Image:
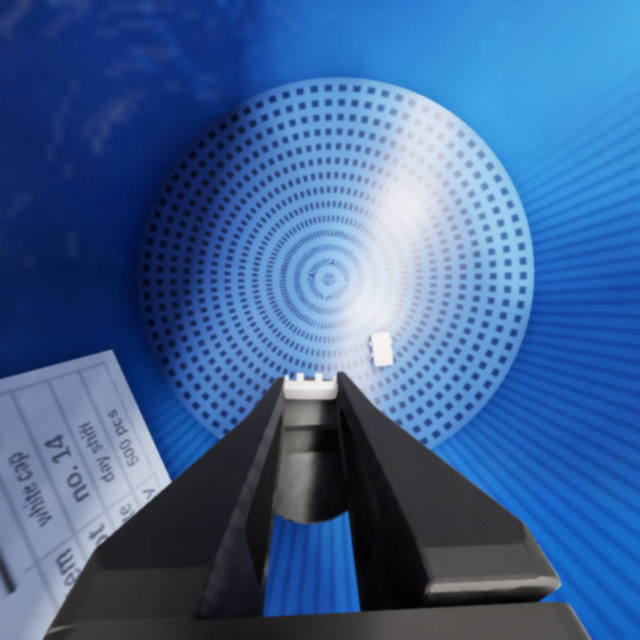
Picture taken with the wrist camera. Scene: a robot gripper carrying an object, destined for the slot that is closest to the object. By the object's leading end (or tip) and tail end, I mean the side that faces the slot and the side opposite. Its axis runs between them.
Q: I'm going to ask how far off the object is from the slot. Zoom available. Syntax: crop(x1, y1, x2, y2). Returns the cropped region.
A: crop(240, 320, 390, 470)
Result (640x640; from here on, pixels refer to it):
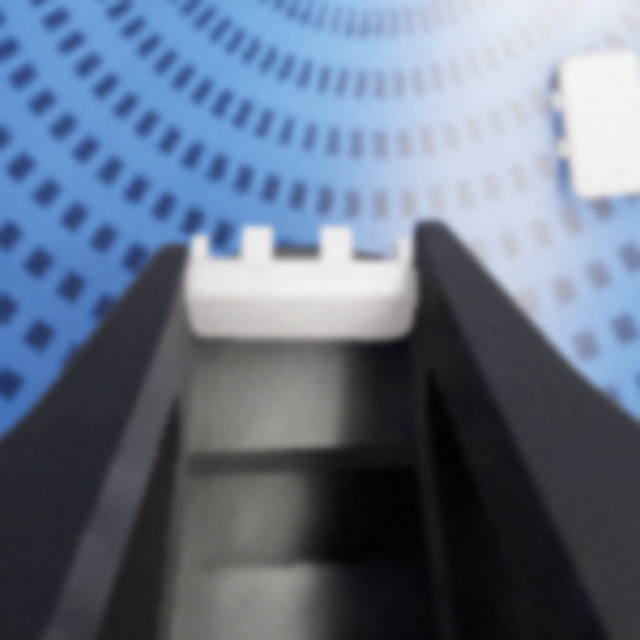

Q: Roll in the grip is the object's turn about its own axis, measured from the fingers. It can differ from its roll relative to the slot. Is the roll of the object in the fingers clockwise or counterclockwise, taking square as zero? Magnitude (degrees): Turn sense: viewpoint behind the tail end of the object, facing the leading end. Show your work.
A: Across its leading end, its midline runs from [203, 312] to [397, 313]
Square in the fingers, that would run from [203, 314] to [397, 311]
So it's rolled about 1° clockwise
Final answer: Clockwise, 1°

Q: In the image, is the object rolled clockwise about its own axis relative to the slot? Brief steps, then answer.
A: Across its leading end, its midline runs from [203, 312] to [397, 313]
Matched to the slot, that would run from [203, 317] to [396, 308]
So it's rolled about 3° clockwise
Final answer: Yes

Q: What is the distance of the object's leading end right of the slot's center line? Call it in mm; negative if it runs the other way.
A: -1.4

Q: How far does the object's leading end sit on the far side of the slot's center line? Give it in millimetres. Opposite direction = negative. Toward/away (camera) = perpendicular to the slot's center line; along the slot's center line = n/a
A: +19.5

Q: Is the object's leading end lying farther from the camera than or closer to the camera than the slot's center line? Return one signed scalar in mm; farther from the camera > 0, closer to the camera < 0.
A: +19.5
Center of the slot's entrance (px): [301, 504]
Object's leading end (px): [300, 312]
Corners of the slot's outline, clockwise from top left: [163, 454], [433, 441], [445, 556], [158, 572]
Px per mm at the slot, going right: 9.9
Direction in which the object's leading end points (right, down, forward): [-0.03, 0.60, 0.80]
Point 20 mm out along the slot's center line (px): [306, 449]
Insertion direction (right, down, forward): [-0.05, 0.62, 0.79]
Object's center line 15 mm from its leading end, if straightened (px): [303, 256]
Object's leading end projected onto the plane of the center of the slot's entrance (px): [300, 316]
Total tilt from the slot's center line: 1°
